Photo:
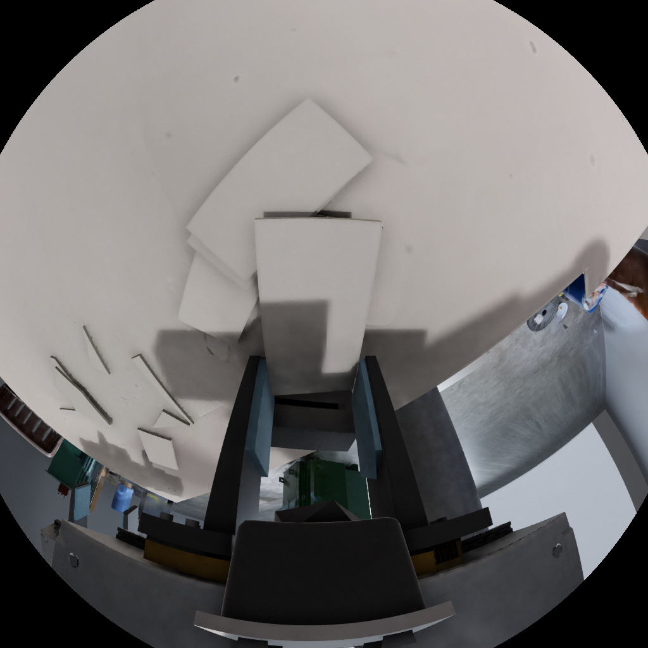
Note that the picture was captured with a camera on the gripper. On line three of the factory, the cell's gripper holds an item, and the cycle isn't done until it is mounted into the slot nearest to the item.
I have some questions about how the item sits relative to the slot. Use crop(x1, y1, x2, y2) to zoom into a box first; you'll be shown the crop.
crop(140, 190, 450, 500)
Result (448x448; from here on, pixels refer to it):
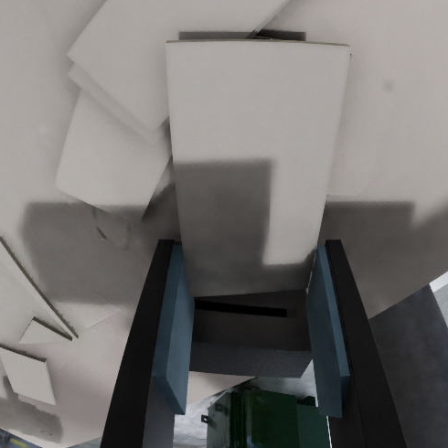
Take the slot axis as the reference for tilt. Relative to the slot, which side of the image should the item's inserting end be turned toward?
Left
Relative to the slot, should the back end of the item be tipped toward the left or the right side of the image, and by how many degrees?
Toward the right side, 8 degrees
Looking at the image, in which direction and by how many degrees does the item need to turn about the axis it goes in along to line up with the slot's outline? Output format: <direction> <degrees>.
clockwise 6
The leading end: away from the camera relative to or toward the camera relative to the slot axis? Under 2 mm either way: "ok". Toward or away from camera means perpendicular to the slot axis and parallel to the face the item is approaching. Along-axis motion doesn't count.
Toward
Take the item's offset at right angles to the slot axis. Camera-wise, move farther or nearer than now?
Farther
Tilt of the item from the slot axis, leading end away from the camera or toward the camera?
Away
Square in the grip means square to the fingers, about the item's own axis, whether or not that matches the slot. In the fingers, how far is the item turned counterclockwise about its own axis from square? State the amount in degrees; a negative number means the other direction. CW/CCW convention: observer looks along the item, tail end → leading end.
6
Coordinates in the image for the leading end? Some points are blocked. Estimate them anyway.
(248,290)
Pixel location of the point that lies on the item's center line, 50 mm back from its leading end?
(255,141)
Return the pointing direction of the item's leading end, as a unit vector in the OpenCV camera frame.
[-0.06, 0.81, 0.58]
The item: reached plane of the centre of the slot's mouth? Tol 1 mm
No
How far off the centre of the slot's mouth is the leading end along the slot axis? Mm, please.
15.5 mm
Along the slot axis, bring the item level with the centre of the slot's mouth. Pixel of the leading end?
(241,319)
